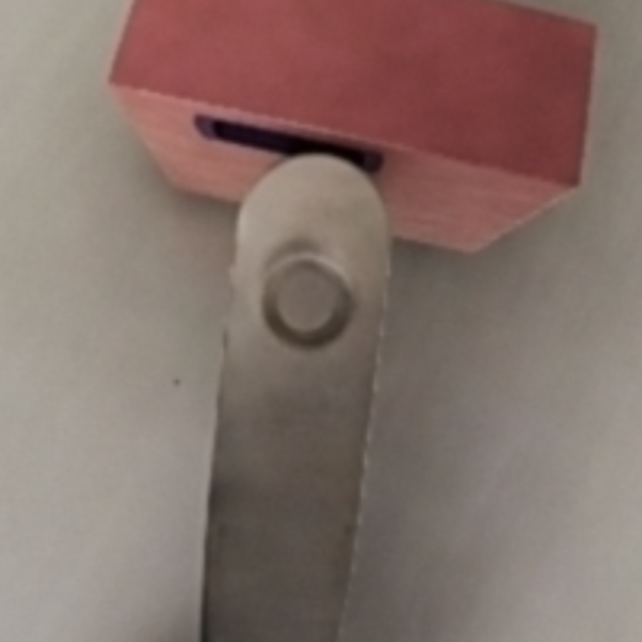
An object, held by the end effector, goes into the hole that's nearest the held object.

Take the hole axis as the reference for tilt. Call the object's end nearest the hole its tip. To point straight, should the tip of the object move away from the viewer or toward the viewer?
away
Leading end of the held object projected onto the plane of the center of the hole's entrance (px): [326, 139]
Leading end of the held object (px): [323, 154]

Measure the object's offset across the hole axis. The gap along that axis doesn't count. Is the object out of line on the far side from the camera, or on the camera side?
On the camera side, 8 mm.

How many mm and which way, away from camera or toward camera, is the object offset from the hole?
8 mm toward the camera.

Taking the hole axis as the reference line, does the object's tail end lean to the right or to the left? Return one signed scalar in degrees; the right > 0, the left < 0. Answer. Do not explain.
6

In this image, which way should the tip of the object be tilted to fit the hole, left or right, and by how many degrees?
Right, 6 degrees
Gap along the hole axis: 3 mm
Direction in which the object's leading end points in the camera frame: [0.11, -0.99, 0.12]
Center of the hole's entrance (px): [287, 145]
